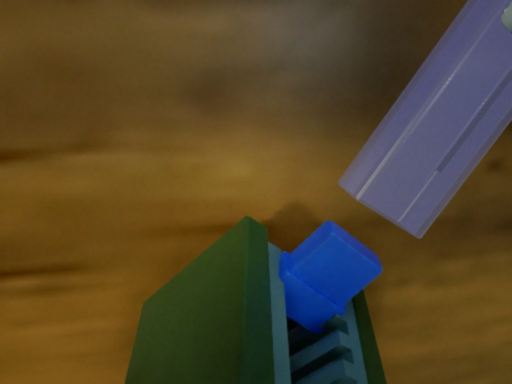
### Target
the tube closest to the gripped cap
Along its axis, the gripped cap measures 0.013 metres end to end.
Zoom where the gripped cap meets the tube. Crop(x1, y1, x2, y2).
crop(240, 130, 480, 370)
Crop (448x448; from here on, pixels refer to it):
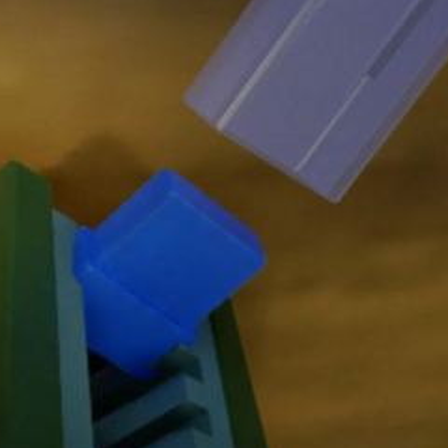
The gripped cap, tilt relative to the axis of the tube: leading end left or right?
right
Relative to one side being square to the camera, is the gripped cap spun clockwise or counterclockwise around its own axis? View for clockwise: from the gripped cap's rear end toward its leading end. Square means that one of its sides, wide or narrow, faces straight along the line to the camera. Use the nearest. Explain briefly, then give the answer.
Across its leading end, its midline runs from (167, 176) to (265, 249)
Square to the camera, that would run from (169, 161) to (267, 268)
So it's rolled about 34° clockwise
Answer: clockwise
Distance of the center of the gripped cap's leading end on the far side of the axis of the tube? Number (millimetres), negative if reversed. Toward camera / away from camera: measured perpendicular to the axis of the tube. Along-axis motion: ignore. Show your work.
Leading end at (217, 213), tube at (259, 151)
Gap along the axis ≈ 5.4 mm
Pushed straight in, it lands at (266, 148)
Its miss has a component of 7.4 px to the far side
Scale that way ≈ 1.17 px/mm
Offset = 7.4 / 1.17 = 6.3 mm
Answer: 6.3
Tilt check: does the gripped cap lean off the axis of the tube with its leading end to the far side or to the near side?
near side
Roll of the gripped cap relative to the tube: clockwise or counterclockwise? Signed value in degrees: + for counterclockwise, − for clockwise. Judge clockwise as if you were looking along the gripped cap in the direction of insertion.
8
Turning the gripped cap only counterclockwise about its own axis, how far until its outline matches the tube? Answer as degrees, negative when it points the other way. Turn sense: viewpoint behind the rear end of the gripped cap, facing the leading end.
-8
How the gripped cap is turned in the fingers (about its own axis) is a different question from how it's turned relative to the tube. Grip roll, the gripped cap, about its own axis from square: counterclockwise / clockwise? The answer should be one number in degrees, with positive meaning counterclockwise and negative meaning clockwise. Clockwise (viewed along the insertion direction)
7
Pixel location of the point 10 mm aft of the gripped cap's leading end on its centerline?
(113, 305)
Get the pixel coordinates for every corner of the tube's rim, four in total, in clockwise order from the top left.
(188, 104), (295, 171), (328, 199), (217, 129)
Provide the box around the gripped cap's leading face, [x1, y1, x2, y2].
[163, 161, 272, 265]
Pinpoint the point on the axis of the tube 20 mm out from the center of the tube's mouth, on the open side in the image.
(67, 410)
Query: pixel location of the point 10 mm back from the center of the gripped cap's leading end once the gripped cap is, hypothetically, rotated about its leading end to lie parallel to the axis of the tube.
(130, 331)
